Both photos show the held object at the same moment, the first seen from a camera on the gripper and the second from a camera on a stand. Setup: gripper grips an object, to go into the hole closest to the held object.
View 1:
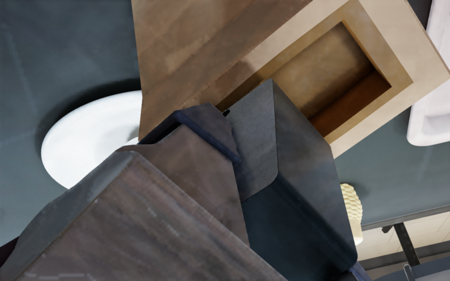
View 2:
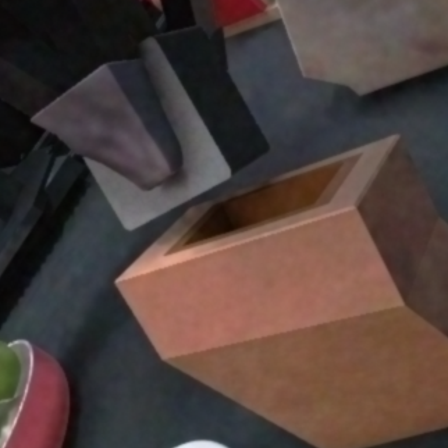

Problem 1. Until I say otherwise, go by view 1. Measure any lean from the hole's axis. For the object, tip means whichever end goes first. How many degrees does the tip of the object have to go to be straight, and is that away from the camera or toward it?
4.3°, toward the camera
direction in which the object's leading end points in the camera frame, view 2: [0.49, 0.87, 0.09]
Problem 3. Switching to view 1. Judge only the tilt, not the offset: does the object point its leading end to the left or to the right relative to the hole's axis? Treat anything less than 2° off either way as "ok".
right
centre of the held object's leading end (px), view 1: (237, 154)
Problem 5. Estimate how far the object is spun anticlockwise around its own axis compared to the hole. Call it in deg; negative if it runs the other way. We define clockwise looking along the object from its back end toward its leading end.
+0.8
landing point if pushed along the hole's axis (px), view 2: (213, 215)
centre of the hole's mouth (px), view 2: (263, 204)
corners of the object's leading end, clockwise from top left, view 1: (150, 165), (272, 75), (329, 142), (208, 218)
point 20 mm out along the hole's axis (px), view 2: (223, 131)
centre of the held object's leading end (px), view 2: (200, 191)
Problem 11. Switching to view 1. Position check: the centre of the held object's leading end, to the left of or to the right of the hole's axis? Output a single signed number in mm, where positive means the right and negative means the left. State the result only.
-18.2
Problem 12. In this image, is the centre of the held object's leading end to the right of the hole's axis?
no
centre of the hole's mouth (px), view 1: (301, 105)
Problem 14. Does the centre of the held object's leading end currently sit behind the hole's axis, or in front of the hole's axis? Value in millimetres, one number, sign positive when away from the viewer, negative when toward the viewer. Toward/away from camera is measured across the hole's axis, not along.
+2.2
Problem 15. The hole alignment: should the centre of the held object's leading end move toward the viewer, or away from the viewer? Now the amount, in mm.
2.2 mm toward
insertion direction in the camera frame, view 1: [-0.10, -0.53, 0.84]
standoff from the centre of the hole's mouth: 7.3 mm
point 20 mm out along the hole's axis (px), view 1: (325, 151)
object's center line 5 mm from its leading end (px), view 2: (190, 174)
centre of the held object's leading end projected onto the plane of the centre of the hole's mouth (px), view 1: (233, 137)
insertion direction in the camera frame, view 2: [0.44, 0.86, 0.25]
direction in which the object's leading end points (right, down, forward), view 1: [0.06, -0.52, 0.85]
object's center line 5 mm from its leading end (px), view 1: (236, 166)
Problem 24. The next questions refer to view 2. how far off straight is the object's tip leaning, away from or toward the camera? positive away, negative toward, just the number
-9.5°
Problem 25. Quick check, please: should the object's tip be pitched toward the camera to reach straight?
No
